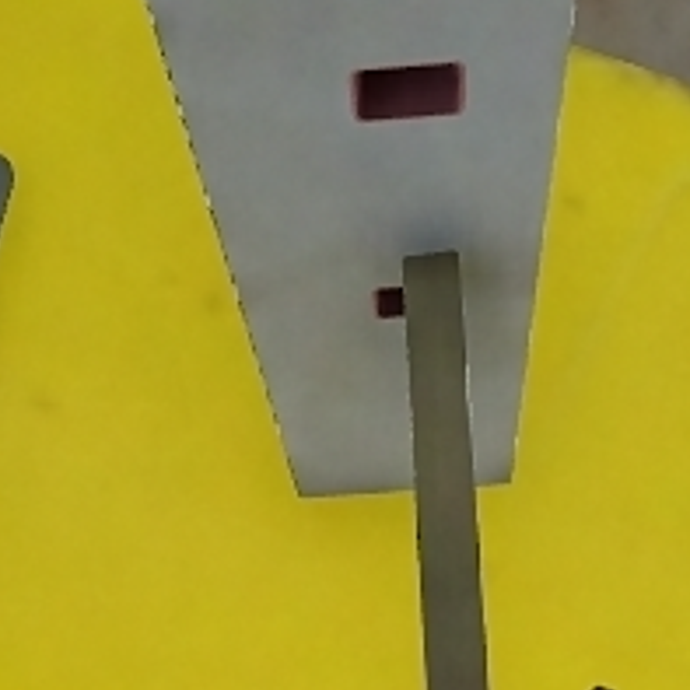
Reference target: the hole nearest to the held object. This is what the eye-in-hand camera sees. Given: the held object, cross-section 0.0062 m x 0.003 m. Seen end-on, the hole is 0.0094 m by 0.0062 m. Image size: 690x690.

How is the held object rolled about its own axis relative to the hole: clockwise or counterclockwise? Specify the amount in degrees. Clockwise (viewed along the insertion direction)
Hard to tell from this view: probably between 14.0° clockwise and 15.0° counterclockwise. I'd look again from closer, or from another side.

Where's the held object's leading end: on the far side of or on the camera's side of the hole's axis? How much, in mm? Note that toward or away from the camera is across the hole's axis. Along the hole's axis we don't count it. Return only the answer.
Camera's side, 9.7 mm

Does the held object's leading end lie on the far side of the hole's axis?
No

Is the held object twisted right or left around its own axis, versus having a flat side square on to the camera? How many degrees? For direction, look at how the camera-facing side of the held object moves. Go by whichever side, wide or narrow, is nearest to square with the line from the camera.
Can't tell exactly from this view: probably between 21.0° left and 7.0° right. I'd look again from closer, or from another side.

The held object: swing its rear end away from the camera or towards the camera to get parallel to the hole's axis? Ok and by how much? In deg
Away, 0.8°
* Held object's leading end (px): (430, 259)
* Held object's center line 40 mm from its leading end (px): (453, 614)
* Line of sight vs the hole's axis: 59.0°
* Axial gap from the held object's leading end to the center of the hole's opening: 1.1 mm
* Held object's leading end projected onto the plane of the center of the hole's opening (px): (430, 250)
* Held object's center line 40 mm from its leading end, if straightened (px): (454, 616)
